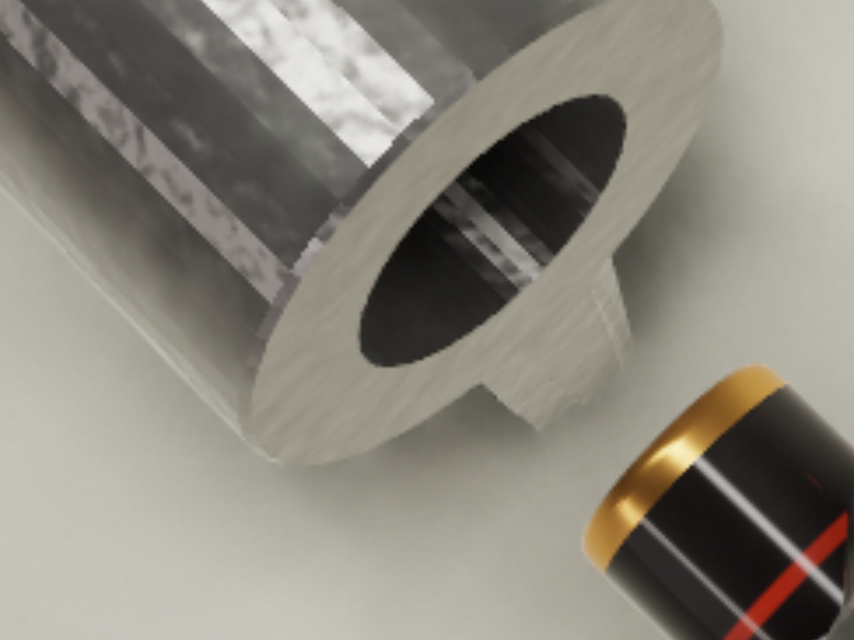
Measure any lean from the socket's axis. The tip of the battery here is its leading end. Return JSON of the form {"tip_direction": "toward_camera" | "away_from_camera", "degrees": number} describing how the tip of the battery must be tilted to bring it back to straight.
{"tip_direction": "away_from_camera", "degrees": 7.5}

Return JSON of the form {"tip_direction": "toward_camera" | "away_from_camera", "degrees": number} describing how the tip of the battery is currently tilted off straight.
{"tip_direction": "toward_camera", "degrees": 7.5}

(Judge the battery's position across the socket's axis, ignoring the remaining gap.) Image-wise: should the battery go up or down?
Up

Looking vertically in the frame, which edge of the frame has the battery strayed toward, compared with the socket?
The bottom edge

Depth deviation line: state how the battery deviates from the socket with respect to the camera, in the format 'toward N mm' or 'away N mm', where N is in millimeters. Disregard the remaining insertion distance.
toward 2 mm

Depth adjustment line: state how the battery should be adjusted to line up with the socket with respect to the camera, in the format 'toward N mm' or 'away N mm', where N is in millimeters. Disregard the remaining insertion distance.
away 2 mm
